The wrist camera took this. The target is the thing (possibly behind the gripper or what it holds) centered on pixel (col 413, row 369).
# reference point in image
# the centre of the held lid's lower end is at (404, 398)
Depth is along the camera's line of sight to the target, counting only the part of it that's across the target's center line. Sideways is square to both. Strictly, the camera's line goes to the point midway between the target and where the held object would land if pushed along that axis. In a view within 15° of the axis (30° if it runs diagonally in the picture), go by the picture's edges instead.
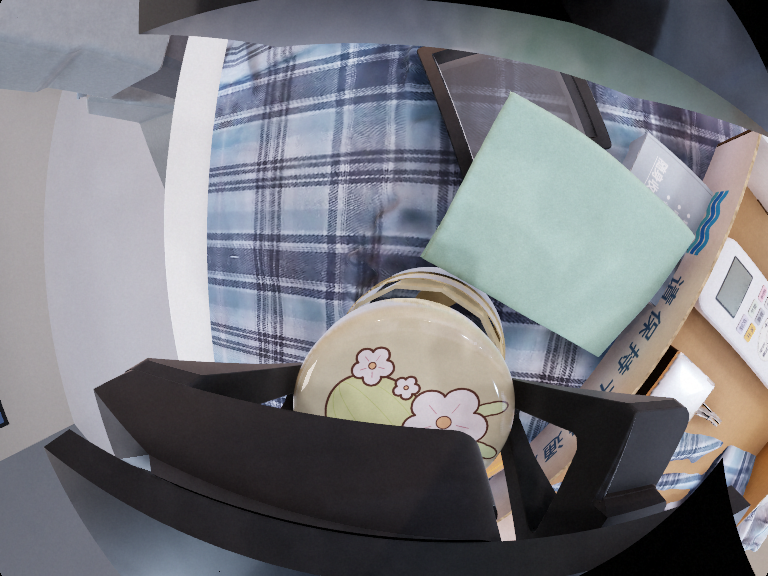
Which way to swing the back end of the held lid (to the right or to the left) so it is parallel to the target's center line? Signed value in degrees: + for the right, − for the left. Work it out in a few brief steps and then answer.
Leading end at (404, 398)
20 mm back along its center line: (403, 425)
If it were straight, that would be at (389, 427)
The difference has a component of 12.1 px to the right
At about 3.18 px/mm, that's 12.1 / 3.18 = 3.8 mm
Its back end leans asin(3.8 / 20) = 11° that way, so its leading end points to the left
Answer: -11
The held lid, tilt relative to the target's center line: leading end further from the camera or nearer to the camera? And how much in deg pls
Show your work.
Leading end at (404, 398)
20 mm back along its center line: (403, 425)
If it were straight, that would be at (389, 427)
The difference has a component of 7.3 px nearer to the camera
At about 2.52 px/mm, that's 7.3 / 2.52 = 2.9 mm
Its back end leans asin(2.9 / 20) = 8° that way, so its leading end points further from the camera
Answer: Further, 8°
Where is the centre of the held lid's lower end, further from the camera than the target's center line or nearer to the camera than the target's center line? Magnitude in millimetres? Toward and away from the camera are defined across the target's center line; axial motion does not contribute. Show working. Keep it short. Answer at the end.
Leading end at (404, 398), target at (413, 369)
Gap along the axis ≈ 13.0 mm
Pushed straight on, it lands at (411, 383)
Its miss has a component of 13.3 px further from the camera
Scale that way ≈ 2.21 px/mm
Offset = 13.3 / 2.21 = 6.0 mm
Answer: Further, 6.0 mm
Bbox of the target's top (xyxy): [335, 284, 501, 440]
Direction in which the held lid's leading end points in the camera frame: [0.06, -0.11, 0.99]
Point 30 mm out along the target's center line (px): (394, 407)
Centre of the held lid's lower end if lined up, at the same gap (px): (406, 384)
